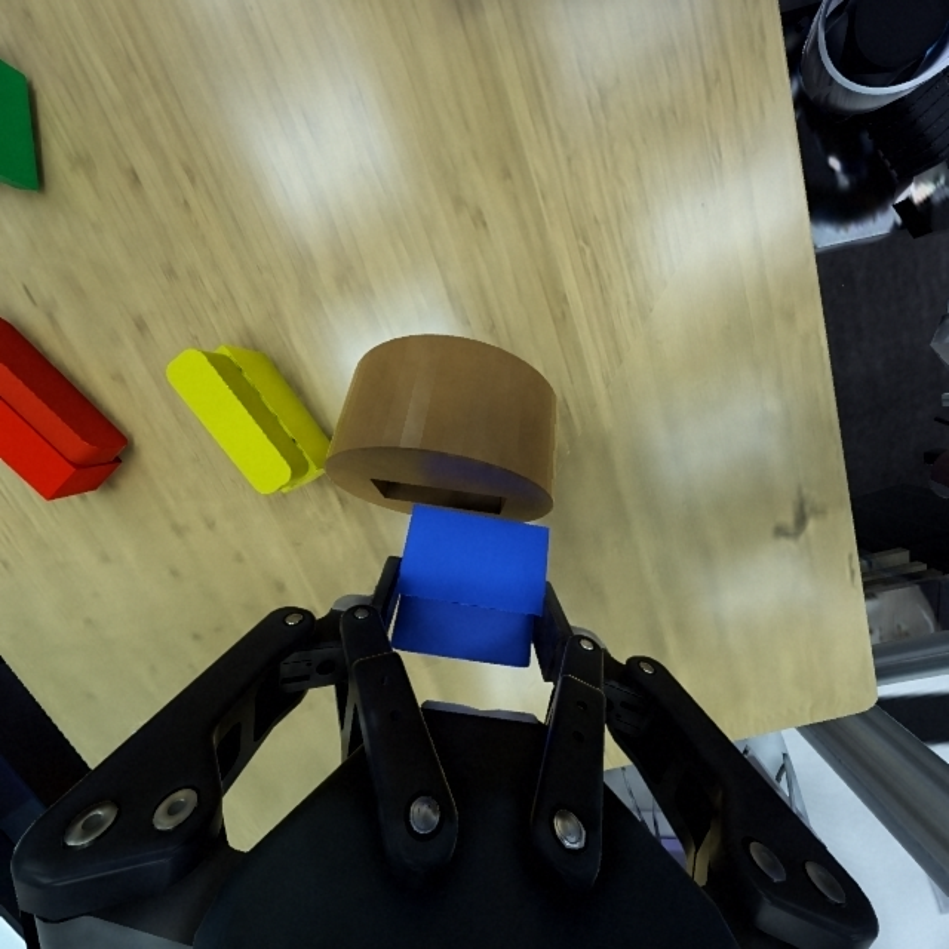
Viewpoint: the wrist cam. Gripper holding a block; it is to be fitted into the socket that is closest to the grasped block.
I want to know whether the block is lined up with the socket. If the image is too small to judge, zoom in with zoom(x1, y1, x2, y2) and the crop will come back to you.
zoom(340, 410, 680, 750)
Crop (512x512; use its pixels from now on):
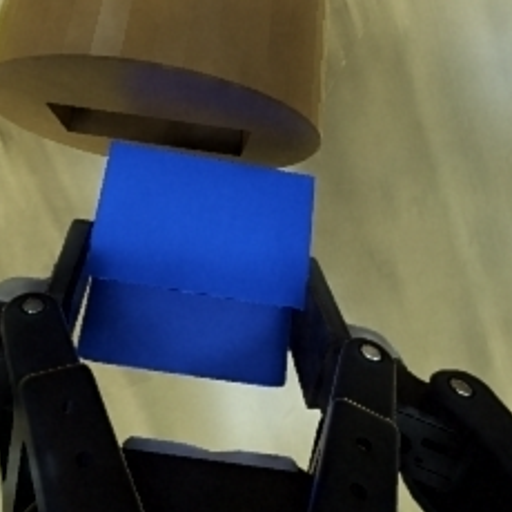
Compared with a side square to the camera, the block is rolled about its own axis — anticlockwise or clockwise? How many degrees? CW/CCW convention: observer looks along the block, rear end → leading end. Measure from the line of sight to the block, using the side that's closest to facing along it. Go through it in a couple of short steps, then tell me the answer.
Across its leading end, its midline runs from (113, 152) to (300, 184)
Square to the camera, that would run from (114, 154) to (302, 182)
So it's rolled about 6° clockwise
Answer: clockwise, 6 degrees
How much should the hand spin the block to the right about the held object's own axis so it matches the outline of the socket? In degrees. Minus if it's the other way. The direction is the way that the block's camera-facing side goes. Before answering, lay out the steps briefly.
Across its leading end, its midline runs from (113, 152) to (300, 184)
Matched to the socket, that would run from (114, 154) to (302, 182)
So it's rolled about 5° to the right
Answer: -5
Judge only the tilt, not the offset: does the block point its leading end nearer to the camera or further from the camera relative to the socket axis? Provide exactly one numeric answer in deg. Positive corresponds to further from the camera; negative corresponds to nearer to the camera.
-1
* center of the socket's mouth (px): (151, 131)
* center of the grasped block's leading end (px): (208, 168)
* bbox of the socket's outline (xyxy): [44, 101, 252, 156]
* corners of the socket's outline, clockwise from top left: (44, 101), (252, 131), (240, 156), (67, 131)
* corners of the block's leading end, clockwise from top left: (111, 140), (316, 176), (286, 191), (115, 161)
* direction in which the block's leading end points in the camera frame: [0.15, -0.93, 0.35]
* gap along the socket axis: 8.9 mm
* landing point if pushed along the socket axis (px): (211, 142)
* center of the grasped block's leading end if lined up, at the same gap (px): (146, 157)
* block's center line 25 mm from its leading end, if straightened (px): (197, 246)
